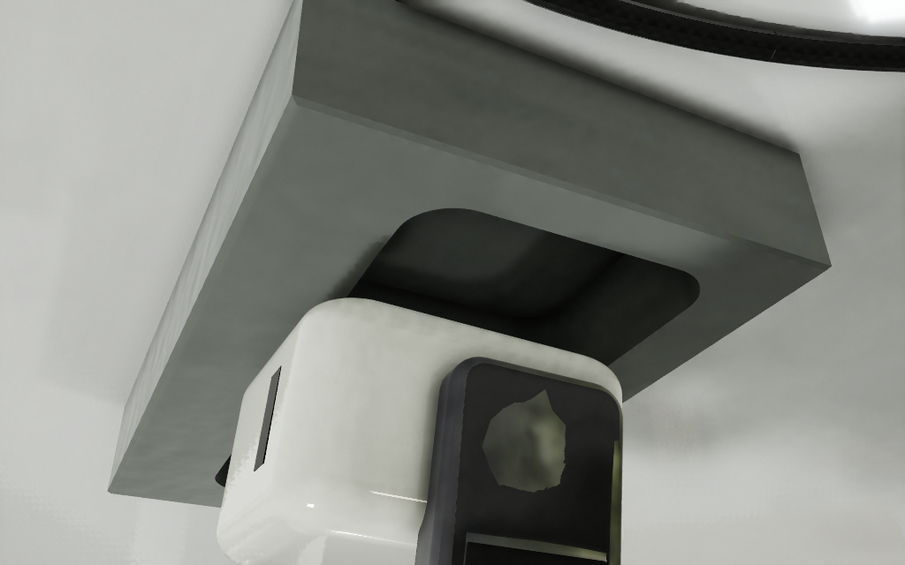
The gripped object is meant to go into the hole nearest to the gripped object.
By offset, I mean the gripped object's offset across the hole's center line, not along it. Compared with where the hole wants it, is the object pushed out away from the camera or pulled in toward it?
Pushed out
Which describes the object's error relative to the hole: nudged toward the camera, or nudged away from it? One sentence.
It's nudged away from the camera.
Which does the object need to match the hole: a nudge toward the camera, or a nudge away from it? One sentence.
It needs a nudge toward the camera.
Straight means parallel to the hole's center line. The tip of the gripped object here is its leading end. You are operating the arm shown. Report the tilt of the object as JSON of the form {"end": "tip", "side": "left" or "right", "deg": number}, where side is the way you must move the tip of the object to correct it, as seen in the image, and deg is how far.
{"end": "tip", "side": "left", "deg": 5}
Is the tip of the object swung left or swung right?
It's swung right.
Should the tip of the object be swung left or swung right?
It should be swung left.
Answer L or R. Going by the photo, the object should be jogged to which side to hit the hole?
R
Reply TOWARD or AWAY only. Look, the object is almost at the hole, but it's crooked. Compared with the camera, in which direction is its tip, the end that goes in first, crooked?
TOWARD
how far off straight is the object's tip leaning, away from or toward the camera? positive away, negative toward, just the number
-5°
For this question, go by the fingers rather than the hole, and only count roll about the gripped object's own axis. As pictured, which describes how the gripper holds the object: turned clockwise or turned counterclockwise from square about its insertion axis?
It's held turned clockwise from square.
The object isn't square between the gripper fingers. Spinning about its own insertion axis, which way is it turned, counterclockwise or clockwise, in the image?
clockwise
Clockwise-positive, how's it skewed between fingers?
+4°
